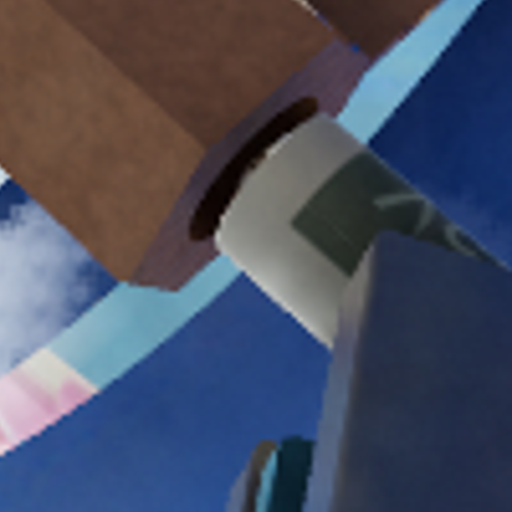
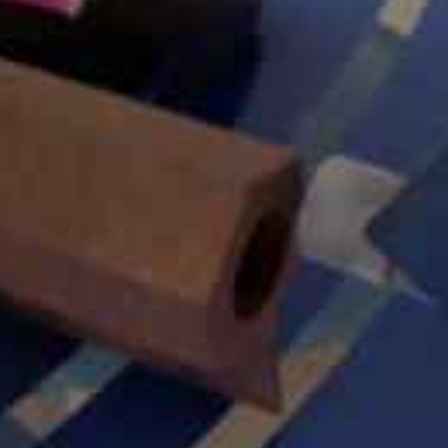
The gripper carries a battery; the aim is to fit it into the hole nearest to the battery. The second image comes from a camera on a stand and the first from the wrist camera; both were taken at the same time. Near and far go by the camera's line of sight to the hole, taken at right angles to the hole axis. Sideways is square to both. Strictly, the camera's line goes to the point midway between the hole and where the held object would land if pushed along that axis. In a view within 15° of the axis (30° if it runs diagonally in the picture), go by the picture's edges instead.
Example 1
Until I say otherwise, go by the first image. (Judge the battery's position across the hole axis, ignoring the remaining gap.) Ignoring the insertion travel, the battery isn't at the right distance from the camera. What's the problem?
It's too close to the camera.
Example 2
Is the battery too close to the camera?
Yes.
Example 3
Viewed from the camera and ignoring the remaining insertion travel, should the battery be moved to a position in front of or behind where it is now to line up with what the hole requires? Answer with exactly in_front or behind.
behind
